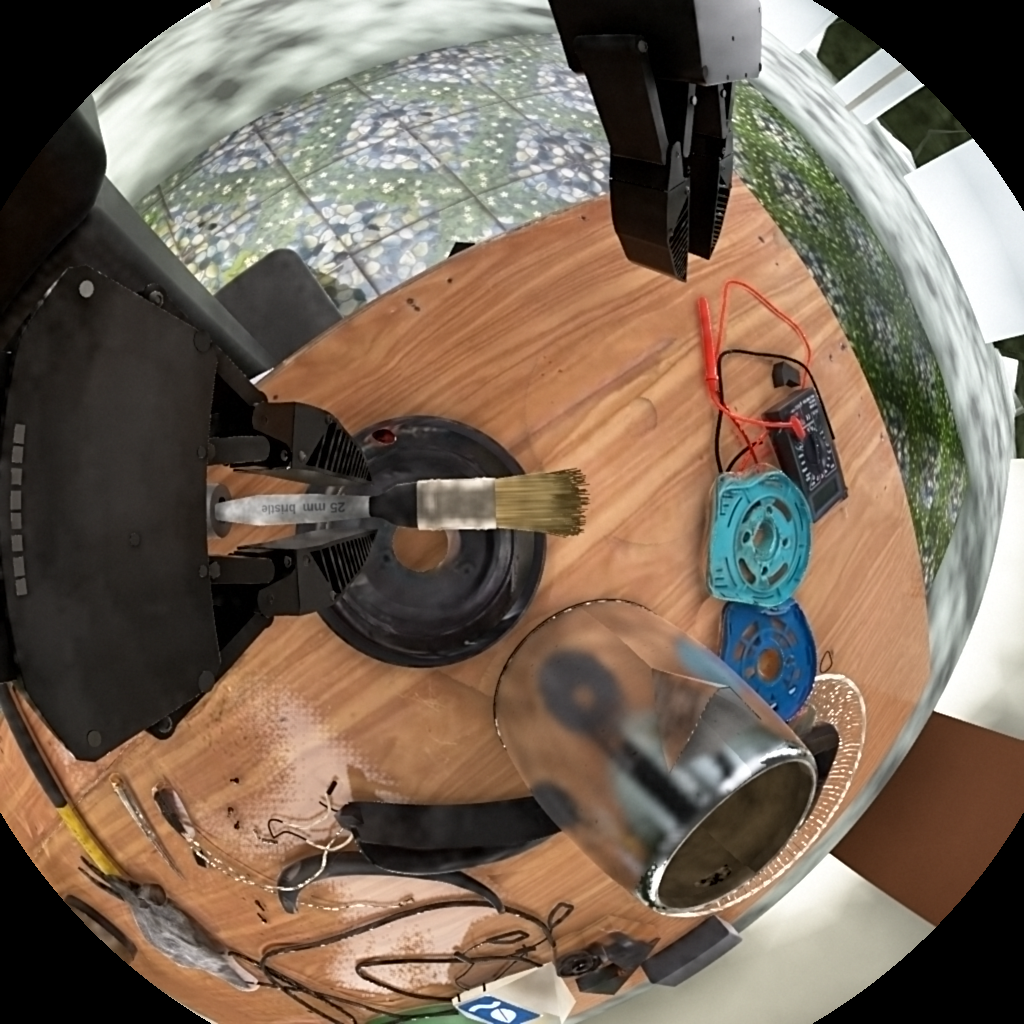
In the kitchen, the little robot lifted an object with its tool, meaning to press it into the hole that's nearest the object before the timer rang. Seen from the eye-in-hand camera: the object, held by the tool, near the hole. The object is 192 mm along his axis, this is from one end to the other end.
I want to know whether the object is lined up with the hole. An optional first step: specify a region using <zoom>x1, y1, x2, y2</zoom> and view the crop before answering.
<zoom>170, 450, 300, 580</zoom>
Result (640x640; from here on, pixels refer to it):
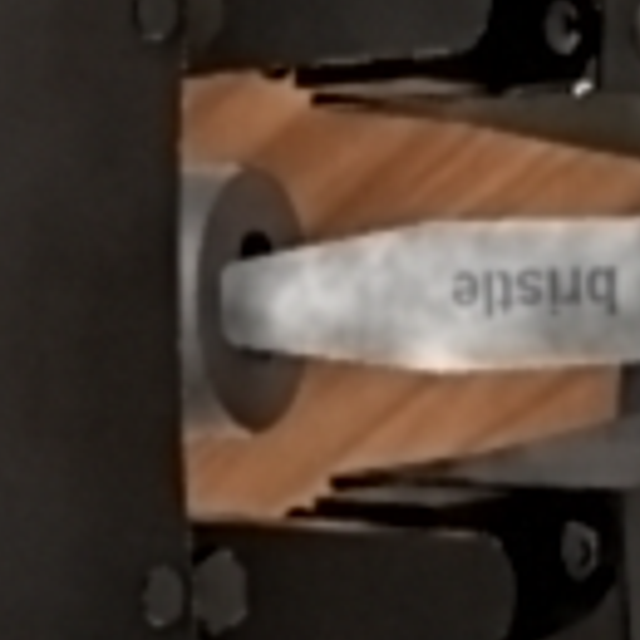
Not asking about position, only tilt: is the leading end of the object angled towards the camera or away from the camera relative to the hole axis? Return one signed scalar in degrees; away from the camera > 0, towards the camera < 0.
+14
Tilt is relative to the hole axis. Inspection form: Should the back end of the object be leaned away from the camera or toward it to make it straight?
The back end should be leaned 14° away from the camera.
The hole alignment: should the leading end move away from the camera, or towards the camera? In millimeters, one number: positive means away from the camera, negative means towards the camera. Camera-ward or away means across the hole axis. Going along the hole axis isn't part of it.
+7.0
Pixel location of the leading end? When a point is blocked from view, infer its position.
(238, 303)
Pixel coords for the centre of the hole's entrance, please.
(256, 299)
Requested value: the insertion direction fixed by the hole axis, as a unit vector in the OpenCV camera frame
[-0.98, 0.02, -0.21]
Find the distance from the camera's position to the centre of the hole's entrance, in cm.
24.7 cm
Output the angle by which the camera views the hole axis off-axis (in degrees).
61 degrees
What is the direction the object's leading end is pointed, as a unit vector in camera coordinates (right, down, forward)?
[-1.00, 0.02, 0.03]
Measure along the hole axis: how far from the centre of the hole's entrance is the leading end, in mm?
1.4 mm
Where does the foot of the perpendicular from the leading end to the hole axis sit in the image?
(266, 299)
